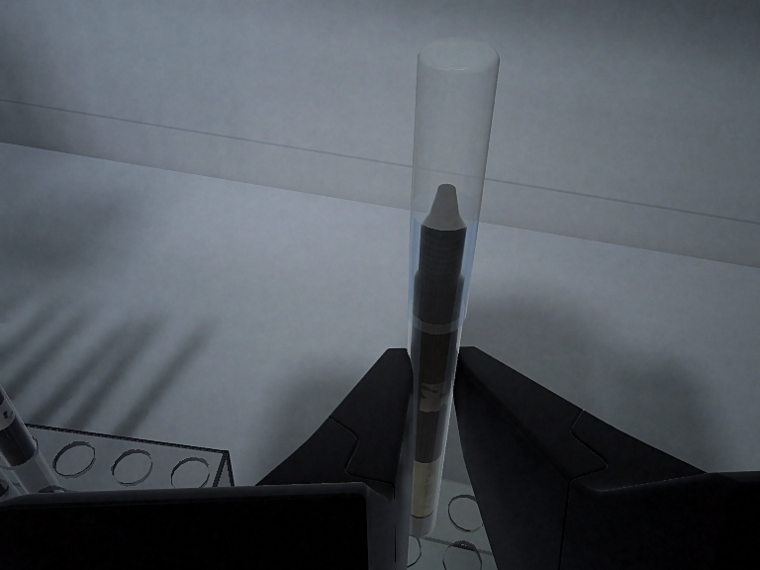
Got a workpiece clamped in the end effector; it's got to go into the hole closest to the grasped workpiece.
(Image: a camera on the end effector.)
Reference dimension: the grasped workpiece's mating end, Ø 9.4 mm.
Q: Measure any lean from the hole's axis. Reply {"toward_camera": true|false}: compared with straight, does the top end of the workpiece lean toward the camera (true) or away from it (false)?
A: {"toward_camera": true}

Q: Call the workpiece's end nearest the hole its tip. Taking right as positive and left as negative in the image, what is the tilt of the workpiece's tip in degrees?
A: 5°

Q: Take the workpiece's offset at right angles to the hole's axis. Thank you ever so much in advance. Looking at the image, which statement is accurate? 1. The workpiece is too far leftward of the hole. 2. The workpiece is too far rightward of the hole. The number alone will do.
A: 2

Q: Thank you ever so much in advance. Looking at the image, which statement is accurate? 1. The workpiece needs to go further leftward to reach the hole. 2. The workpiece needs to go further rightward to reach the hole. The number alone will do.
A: 1
